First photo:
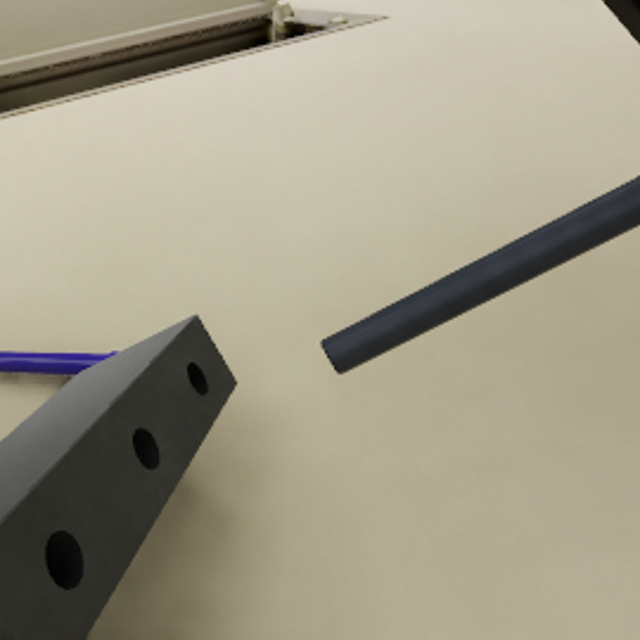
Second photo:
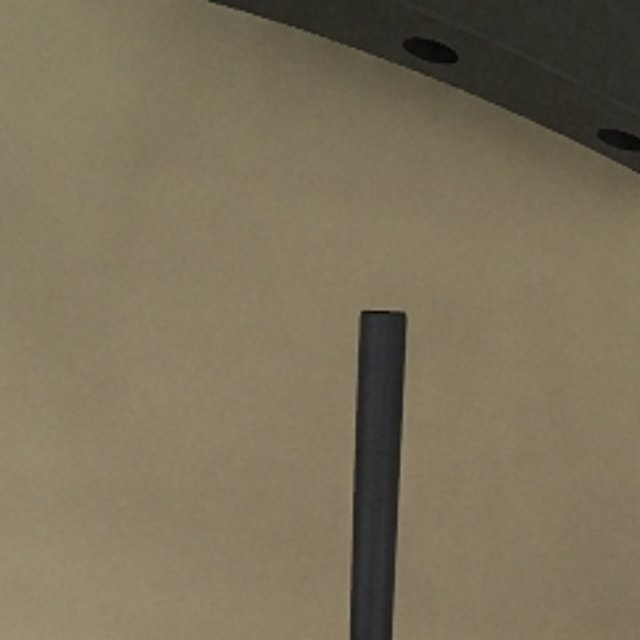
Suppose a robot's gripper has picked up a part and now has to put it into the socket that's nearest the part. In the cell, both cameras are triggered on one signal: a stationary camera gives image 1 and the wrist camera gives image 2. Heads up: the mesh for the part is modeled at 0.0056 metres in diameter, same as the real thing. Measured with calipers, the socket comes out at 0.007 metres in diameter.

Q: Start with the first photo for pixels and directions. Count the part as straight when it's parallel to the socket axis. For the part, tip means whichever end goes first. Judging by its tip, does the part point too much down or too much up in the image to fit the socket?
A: down

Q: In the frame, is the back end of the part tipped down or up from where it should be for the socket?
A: up

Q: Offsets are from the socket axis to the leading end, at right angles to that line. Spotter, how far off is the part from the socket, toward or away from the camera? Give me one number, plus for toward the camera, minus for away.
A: -3.3 mm

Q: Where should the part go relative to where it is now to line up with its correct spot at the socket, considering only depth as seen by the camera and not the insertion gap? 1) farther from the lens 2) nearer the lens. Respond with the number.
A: 2

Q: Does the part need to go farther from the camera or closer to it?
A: Closer to the camera, by 3.3 mm.

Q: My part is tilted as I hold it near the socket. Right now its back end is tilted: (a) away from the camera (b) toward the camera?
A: a

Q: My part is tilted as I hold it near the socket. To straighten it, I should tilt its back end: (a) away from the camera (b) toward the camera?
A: b

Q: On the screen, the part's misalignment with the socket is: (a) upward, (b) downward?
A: (a) upward
